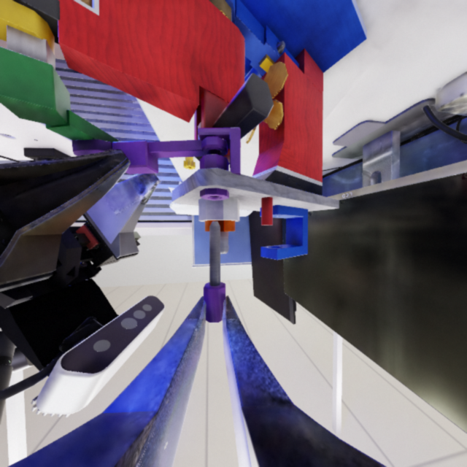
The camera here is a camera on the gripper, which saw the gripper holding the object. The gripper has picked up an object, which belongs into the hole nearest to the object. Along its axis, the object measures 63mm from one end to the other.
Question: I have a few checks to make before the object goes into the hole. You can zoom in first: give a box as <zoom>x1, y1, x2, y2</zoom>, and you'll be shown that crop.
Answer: <zoom>150, 170, 260, 280</zoom>
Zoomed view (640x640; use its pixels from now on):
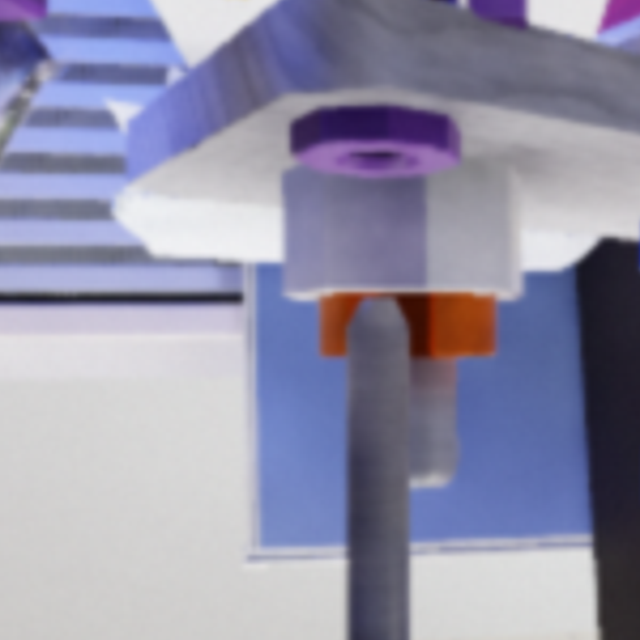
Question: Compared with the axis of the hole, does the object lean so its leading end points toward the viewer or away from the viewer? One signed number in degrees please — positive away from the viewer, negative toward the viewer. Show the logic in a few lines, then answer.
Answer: Leading end at [378, 299]
30 mm back along its center line: [377, 564]
If it were straight, that would be at [380, 562]
The difference has a component of 1.7 px toward the viewer
At about 2.18 px/mm, that's 1.7 / 2.18 = 0.8 mm
Its rear end leans asin(0.8 / 30) = 2° that way, so its leading end points away from the viewer
Answer: 2
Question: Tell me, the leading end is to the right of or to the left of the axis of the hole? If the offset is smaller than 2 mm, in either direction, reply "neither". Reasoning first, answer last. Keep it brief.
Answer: Leading end at [378, 299], hole at [377, 161]
Gap along the axis ≈ 15.9 mm
Pushed straight in, it lands at [376, 157]
Its miss has a component of 1.1 px to the left
Scale that way ≈ 8.92 px/mm
Offset = 1.1 / 8.92 = 0.1 mm
Answer: neither
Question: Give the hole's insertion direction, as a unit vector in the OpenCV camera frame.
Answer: [-0.01, -1.00, -0.03]
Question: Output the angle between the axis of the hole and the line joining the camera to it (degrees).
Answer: 78°
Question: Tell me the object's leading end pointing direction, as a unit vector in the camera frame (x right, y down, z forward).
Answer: [0.00, -1.00, 0.00]
